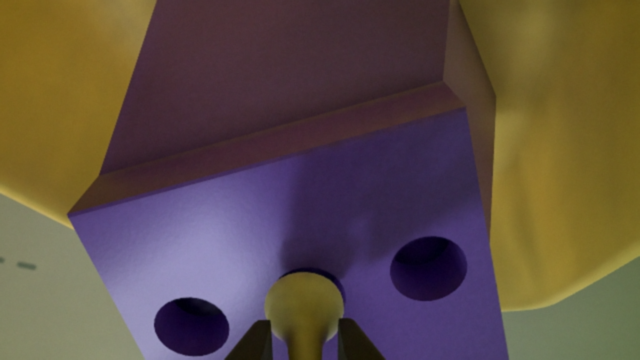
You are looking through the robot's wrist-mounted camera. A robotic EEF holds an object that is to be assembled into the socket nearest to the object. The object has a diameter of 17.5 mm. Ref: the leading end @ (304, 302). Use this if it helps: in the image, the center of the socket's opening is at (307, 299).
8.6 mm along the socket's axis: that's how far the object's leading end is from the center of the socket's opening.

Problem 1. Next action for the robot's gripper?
Swing the object's back end 3° to the near side, pivoting on its leading end. Shift the object 0.0009 m right and 0.0056 m to the far side. Then push it straight in.
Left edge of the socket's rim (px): (269, 299)
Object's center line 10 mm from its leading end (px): (304, 334)
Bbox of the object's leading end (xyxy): [265, 271, 342, 331]
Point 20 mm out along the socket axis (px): (308, 358)
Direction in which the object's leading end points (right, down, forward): [-0.03, -0.47, 0.88]
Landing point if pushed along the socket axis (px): (304, 280)
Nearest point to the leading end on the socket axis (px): (308, 322)
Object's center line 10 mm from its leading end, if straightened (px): (304, 332)
